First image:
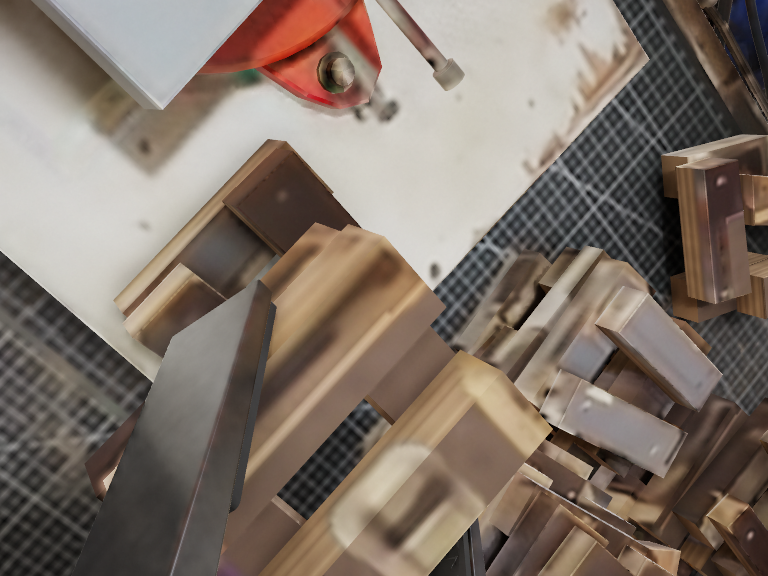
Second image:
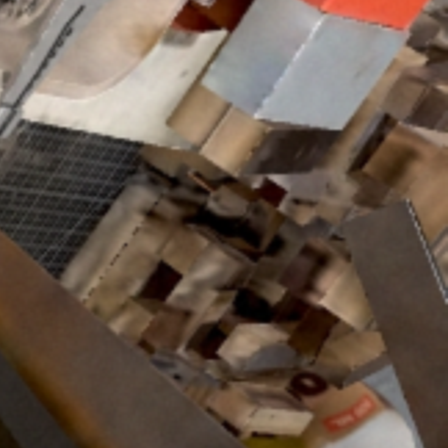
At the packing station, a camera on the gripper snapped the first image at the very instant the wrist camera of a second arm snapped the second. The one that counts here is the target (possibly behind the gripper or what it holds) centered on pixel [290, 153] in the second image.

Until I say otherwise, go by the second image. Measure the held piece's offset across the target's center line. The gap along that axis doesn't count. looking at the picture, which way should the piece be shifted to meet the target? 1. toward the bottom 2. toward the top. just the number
2
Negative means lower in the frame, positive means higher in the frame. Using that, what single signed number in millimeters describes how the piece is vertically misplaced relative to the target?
-1.3 mm
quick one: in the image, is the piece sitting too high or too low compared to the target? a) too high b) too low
b
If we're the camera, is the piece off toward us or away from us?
away from us
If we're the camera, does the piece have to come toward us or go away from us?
toward us
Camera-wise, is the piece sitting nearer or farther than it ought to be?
farther
